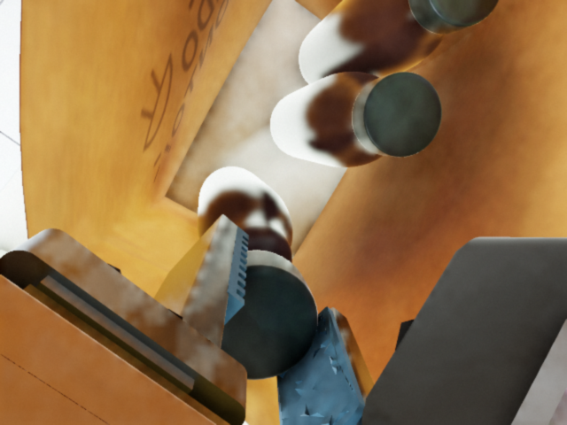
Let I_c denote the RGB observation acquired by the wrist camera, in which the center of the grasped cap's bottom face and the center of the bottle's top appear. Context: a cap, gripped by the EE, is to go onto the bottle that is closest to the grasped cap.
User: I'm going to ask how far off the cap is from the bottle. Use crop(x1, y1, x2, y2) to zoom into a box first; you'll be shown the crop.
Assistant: crop(140, 170, 330, 360)
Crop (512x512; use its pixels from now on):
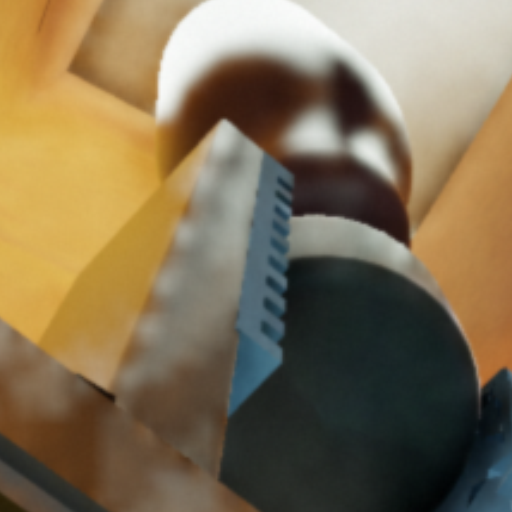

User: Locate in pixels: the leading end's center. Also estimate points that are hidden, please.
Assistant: (309, 355)

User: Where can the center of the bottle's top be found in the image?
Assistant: (327, 254)

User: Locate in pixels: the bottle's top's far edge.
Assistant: (352, 320)

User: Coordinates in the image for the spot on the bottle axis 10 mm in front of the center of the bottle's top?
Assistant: (337, 276)

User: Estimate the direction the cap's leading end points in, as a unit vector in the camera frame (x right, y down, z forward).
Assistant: [-0.13, -0.20, 0.97]

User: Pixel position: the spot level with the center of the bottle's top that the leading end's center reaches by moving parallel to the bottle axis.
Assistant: (277, 250)

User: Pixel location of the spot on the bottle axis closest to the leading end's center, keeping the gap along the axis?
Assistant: (374, 359)

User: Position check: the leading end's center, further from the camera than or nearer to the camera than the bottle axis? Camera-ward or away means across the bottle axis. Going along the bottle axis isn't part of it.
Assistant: Nearer

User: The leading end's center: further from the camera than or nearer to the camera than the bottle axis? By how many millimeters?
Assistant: 3.2 mm nearer
